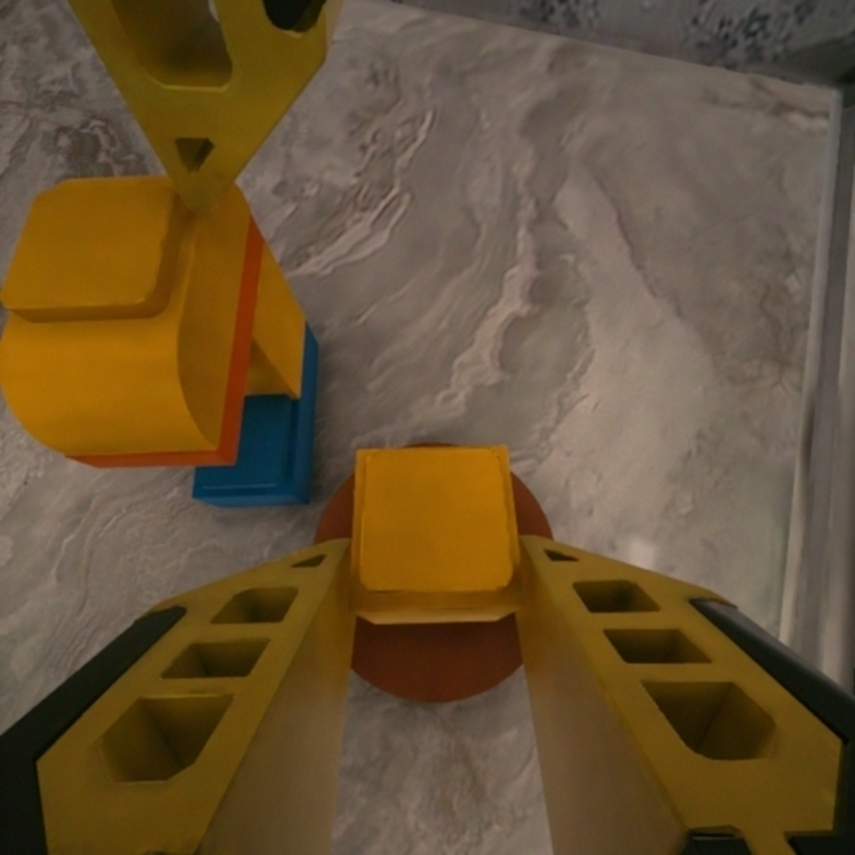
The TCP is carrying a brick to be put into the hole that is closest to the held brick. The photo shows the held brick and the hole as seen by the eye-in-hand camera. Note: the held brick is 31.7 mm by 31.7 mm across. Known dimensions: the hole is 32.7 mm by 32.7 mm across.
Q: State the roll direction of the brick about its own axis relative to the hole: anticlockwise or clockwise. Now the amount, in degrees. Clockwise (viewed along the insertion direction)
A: clockwise, 0.4°
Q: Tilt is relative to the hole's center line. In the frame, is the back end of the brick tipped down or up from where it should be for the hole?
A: up
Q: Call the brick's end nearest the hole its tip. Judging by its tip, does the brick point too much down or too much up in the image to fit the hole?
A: down
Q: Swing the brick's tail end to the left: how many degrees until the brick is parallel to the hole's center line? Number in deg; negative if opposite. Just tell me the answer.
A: 0.8
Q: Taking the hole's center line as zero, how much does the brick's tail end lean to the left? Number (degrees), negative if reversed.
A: -0.8
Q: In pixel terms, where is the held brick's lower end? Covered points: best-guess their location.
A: (433, 558)
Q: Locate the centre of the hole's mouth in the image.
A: (433, 560)
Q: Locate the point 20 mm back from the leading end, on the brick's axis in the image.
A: (434, 542)
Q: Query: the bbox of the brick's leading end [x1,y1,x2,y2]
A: [373, 500, 497, 623]
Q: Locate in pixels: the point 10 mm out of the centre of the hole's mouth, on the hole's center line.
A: (432, 558)
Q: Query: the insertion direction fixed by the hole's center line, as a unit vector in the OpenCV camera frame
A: [0.02, 0.34, 0.94]
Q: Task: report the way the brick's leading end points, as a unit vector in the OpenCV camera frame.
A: [0.01, 0.46, 0.89]
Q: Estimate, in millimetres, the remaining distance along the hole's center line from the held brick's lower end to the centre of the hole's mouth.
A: Can't tell exactly when looking along the axis: probably 0 to 9 mm. A look from the side would help.
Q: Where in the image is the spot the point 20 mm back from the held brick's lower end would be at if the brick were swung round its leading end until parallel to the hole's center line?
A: (432, 553)
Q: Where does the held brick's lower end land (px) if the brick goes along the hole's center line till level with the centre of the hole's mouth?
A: (433, 559)
